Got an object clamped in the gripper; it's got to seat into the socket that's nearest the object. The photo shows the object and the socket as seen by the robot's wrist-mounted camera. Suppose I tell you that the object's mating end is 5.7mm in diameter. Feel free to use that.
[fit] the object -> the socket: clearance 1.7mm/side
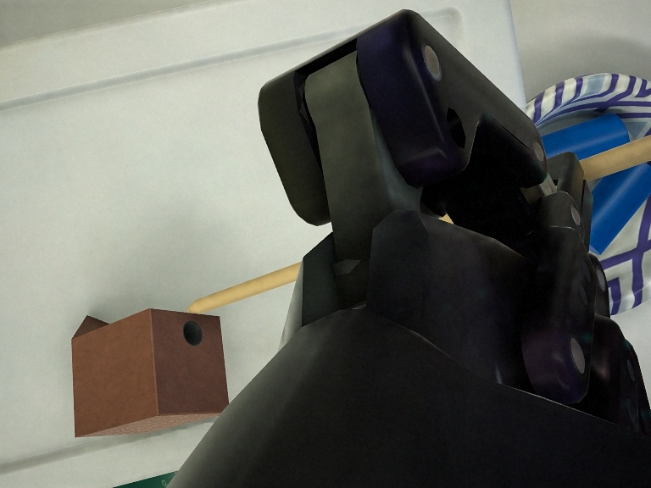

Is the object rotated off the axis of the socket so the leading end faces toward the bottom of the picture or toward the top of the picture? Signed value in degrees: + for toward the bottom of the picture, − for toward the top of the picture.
-1
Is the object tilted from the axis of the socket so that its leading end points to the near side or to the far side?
near side
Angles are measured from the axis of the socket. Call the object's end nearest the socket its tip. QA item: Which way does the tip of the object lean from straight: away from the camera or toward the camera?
The tip leans 3° toward the camera.
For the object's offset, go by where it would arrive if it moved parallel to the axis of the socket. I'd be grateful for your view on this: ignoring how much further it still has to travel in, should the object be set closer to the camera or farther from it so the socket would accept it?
farther
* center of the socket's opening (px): (192, 333)
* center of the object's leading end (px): (188, 309)
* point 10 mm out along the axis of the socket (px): (210, 327)
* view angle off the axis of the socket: 45°
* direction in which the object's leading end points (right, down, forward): [-0.82, 0.30, 0.50]
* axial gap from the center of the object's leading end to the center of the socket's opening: 5.8 mm
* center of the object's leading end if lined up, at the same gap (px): (203, 329)
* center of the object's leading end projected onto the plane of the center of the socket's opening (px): (178, 313)
